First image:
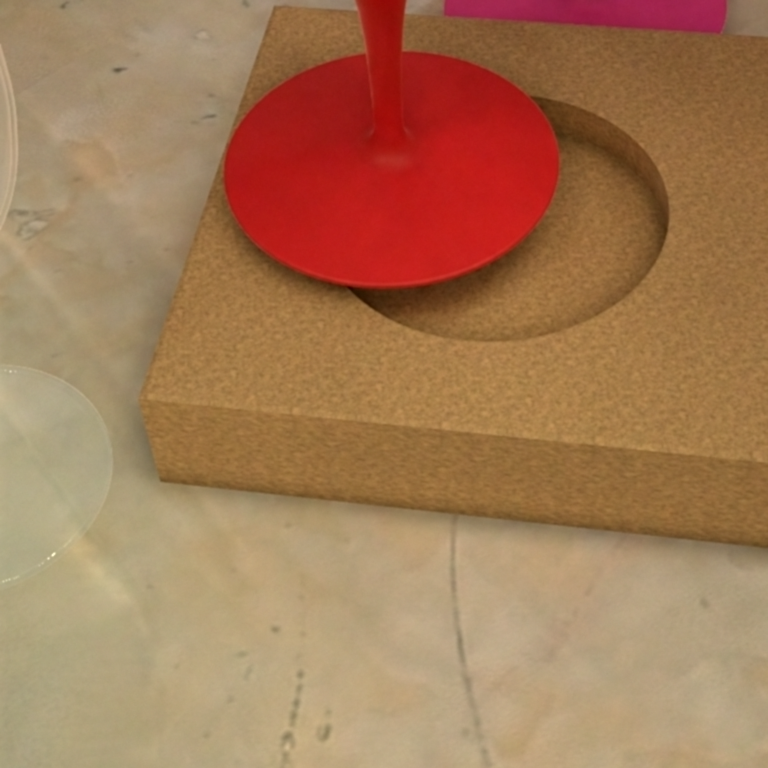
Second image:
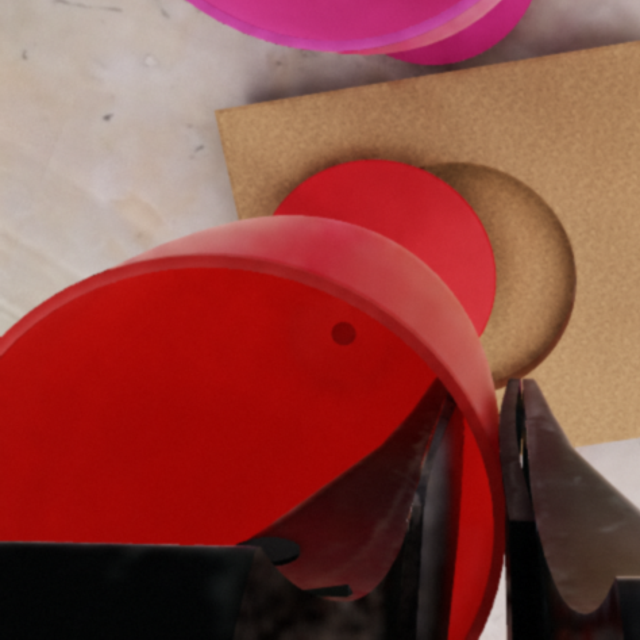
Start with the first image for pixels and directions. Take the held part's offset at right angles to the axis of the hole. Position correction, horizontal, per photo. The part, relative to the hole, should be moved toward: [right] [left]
Right

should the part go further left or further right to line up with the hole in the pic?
further right

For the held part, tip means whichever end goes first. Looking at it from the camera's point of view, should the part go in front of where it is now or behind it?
front

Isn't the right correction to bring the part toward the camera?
Yes

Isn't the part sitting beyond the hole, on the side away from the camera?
Yes
